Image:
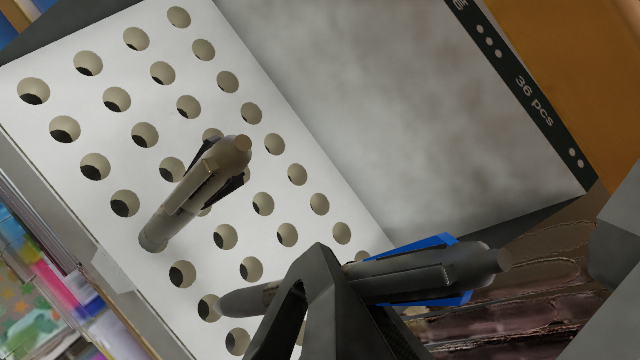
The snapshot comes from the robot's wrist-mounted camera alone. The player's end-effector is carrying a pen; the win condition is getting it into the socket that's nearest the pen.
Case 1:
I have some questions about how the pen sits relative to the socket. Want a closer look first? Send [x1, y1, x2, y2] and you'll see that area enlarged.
[160, 250, 260, 350]
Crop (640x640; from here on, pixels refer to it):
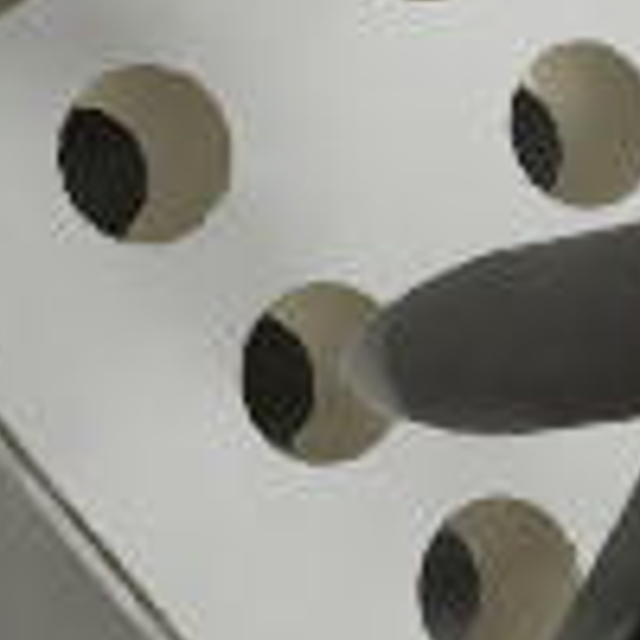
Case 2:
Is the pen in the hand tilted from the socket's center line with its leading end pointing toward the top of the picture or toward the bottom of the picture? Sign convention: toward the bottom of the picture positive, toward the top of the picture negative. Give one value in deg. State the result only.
-1
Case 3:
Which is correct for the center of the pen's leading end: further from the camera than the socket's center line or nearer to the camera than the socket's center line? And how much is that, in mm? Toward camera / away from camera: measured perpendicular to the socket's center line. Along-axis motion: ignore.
Nearer, 2 mm
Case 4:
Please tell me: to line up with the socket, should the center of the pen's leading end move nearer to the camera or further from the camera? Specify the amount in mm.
Further, 2 mm
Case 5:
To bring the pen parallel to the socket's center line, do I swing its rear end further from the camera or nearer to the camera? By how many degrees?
Nearer, 1°
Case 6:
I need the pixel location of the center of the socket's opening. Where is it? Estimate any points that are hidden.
(326, 372)
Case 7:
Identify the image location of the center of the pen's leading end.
(357, 367)
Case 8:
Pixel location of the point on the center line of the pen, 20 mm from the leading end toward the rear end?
(494, 344)
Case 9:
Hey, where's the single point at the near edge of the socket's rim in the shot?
(239, 389)
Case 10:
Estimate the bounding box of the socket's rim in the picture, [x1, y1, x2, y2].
[239, 281, 409, 465]
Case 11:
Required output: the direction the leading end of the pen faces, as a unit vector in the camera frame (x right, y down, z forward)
[-0.56, 0.25, 0.79]
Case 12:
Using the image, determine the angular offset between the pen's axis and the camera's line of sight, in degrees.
24°
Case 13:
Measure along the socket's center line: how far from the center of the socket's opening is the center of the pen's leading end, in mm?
10 mm
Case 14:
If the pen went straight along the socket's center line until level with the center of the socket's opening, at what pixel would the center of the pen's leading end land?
(297, 379)
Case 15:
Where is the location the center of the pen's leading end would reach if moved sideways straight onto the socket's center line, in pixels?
(386, 361)
